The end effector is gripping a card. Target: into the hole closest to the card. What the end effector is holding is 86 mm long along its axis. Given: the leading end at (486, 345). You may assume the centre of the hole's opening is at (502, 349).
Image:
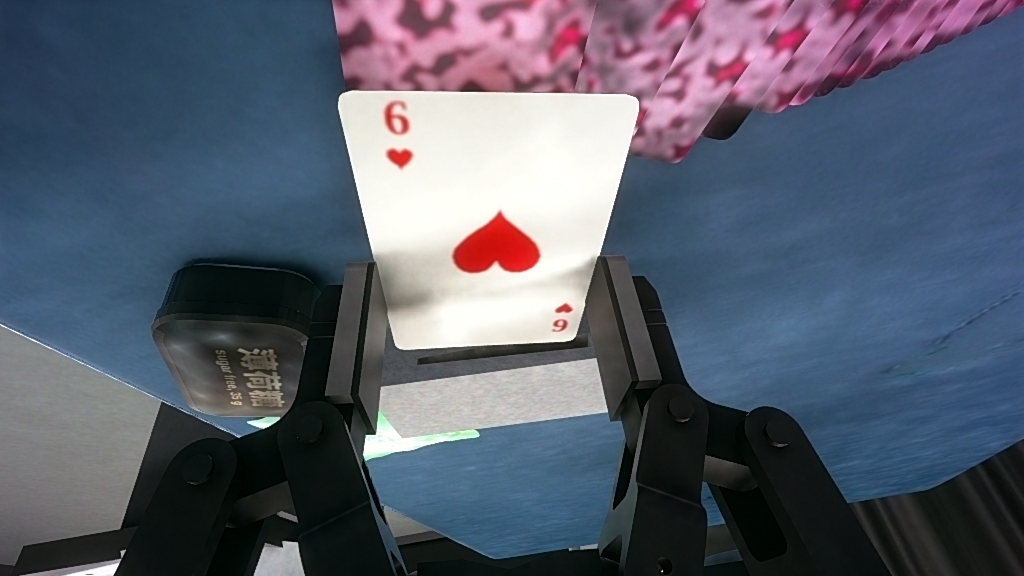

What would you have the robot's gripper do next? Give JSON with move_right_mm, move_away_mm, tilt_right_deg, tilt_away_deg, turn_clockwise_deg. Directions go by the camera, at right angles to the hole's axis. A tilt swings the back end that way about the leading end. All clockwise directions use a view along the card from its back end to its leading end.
{"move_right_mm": 4.6, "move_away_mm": 5.9, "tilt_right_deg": -9, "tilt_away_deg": -1, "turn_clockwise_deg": 0}
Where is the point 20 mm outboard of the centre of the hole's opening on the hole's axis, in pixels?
(494, 319)
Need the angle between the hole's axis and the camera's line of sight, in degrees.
30°
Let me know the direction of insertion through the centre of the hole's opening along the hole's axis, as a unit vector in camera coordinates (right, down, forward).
[0.11, 0.58, 0.81]
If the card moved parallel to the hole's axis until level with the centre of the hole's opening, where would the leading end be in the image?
(493, 367)
